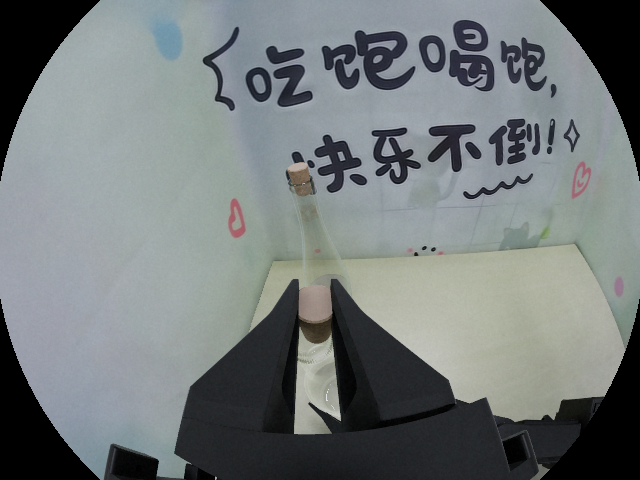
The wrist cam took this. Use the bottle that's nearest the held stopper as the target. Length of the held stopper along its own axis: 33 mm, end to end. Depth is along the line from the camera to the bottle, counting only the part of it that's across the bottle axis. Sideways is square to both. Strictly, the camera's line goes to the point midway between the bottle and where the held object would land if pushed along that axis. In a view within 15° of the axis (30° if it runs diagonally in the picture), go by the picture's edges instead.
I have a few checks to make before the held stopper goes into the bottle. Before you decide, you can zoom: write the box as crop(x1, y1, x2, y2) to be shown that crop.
crop(270, 270, 380, 380)
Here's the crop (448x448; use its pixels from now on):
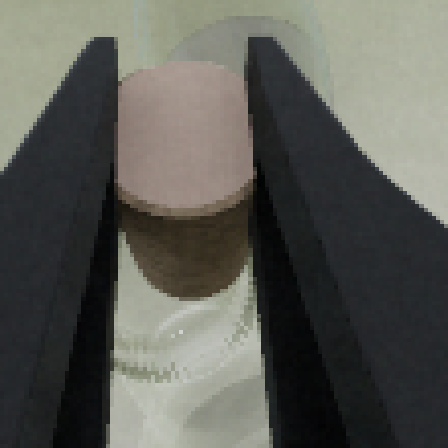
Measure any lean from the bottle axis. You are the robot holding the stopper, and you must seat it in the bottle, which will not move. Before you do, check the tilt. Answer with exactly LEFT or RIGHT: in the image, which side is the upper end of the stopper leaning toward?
RIGHT
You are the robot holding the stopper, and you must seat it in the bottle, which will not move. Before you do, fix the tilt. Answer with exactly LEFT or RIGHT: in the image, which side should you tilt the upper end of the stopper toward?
LEFT
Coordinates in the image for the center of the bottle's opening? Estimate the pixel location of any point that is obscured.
[147, 263]
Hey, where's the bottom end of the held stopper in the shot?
[191, 251]
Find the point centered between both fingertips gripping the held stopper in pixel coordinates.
[182, 73]
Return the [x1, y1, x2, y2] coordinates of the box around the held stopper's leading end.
[135, 203, 248, 302]
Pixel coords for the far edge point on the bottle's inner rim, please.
[120, 208]
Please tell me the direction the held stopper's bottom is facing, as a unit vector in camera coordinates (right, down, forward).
[0.02, 0.76, 0.65]
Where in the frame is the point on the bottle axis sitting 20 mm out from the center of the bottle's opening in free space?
[113, 204]
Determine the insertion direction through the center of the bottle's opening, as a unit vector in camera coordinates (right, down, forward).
[0.18, 0.73, 0.66]
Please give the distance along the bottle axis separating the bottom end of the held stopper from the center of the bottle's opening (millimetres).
2.6
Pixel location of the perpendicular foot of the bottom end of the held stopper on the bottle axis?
[143, 257]
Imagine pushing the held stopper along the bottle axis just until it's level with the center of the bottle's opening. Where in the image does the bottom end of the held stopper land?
[195, 258]
